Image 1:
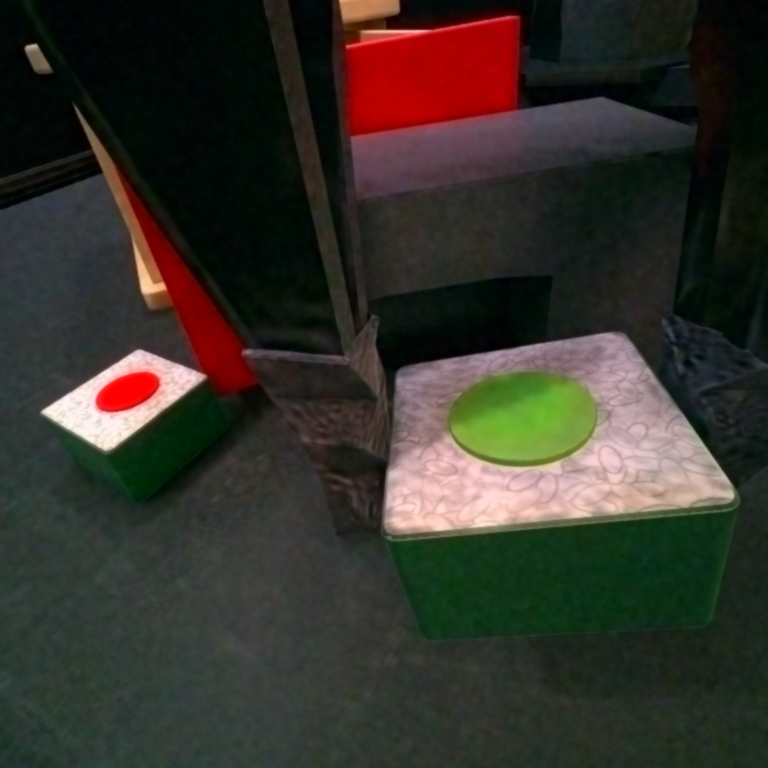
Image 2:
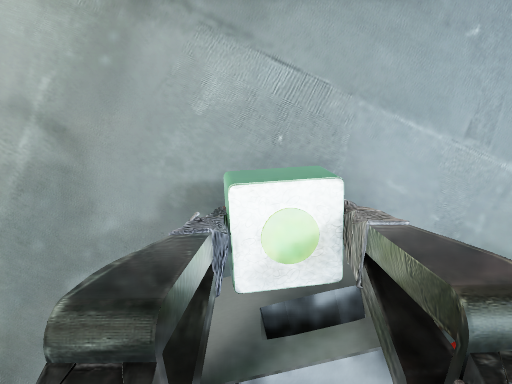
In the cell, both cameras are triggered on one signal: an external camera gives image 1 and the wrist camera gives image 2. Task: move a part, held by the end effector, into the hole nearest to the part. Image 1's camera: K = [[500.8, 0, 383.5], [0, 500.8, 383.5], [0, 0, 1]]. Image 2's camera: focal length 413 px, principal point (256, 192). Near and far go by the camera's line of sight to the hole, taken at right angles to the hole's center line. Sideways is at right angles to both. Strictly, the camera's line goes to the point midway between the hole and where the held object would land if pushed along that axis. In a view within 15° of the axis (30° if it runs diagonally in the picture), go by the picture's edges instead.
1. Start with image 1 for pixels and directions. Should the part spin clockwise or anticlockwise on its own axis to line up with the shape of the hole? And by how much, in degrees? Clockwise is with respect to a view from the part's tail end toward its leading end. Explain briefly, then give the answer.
Across its leading end, its midline runs from (408, 414) to (622, 383)
Matched to the hole, that would run from (407, 405) to (621, 393)
So it's rolled about 6° anticlockwise
Answer: Clockwise, 6 degrees
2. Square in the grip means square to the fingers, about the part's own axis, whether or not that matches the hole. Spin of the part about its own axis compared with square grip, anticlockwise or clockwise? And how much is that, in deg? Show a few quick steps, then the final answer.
Across its leading end, its midline runs from (408, 414) to (622, 383)
Square in the fingers, that would run from (406, 400) to (620, 398)
So it's rolled about 10° anticlockwise
Answer: Anticlockwise, 10 degrees
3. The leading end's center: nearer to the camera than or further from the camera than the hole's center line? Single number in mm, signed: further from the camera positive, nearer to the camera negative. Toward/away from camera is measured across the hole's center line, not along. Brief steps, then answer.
Image 1: leading end at (511, 399), hole at (446, 346)
Image 2: leading end at (282, 274), hole at (315, 310)
Let g be the gap along the axis, d the offset away from image 1's camera, and s the offset to the right in image 1
s ≈ 6.9 mm
In image 1 it looks 13.1 mm out along the axis: 0.59 g + 0.81 d - 0.05 s = 13.1
In image 2 it looks 14.2 mm out along the axis: 0.89 g + 0.42 d - 0.18 s = 14.2
Solving: g = 14.5 mm, d = 6.0 mm
Answer: +6.0
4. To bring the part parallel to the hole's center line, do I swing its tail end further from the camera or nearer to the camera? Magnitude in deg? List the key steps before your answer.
If it were straight, the part would be seen about 44° from end-on
It's seen about 37° from end-on
Its tail end leans 44 - 37 = 7° nearer to the camera, so its leading end points further from the camera
Answer: Further, 7 degrees
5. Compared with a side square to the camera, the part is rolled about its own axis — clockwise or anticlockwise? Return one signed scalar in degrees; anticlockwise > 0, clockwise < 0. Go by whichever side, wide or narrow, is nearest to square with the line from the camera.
-6
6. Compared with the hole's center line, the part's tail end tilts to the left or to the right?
Left
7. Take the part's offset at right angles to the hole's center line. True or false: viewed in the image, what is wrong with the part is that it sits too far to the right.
True
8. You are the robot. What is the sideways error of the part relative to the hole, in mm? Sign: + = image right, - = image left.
+6.9 mm
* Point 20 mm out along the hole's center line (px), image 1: (472, 412)
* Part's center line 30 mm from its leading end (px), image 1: (545, 536)
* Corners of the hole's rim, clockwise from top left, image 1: (331, 305), (553, 268), (542, 381), (354, 413)
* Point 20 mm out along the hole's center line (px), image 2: (304, 258)
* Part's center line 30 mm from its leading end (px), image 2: (280, 194)
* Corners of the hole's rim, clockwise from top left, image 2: (258, 307), (360, 283), (383, 314), (262, 342)
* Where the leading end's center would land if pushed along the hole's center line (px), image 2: (291, 311)
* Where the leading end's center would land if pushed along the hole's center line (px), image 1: (488, 354)
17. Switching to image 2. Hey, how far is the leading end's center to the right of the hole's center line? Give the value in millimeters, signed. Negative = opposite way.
-8.6
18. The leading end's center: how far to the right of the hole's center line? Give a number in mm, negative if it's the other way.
-8.6
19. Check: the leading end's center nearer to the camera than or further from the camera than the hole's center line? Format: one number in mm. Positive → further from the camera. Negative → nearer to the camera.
+3.1
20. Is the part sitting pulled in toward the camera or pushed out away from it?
Pushed out away from the camera, 3.1 mm.
